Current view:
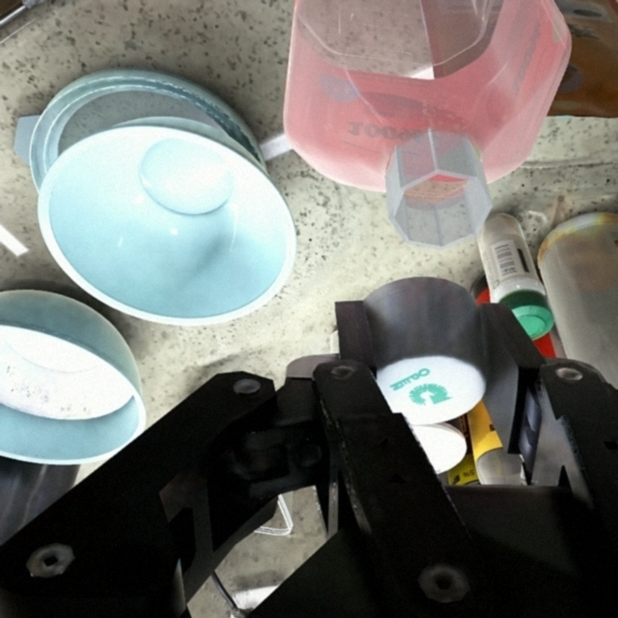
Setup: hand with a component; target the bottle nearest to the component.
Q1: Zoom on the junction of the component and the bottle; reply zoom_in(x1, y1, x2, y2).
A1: zoom_in(278, 80, 618, 420)
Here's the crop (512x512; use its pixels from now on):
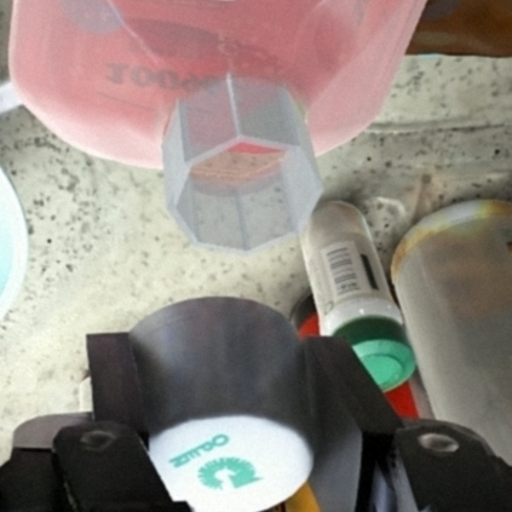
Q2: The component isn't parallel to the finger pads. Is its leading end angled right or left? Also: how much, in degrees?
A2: 0 degrees
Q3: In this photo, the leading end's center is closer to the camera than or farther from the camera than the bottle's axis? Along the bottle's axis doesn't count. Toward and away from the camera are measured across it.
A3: Farther
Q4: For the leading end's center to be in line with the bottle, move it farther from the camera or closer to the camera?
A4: Closer
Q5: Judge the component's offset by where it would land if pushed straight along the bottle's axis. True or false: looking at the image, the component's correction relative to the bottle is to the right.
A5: True
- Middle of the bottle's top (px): [244, 199]
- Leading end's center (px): [207, 361]
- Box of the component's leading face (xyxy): [114, 295, 303, 418]
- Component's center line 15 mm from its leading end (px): [216, 428]
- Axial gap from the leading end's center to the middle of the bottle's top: 22 mm
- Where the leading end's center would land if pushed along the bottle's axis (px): [198, 274]
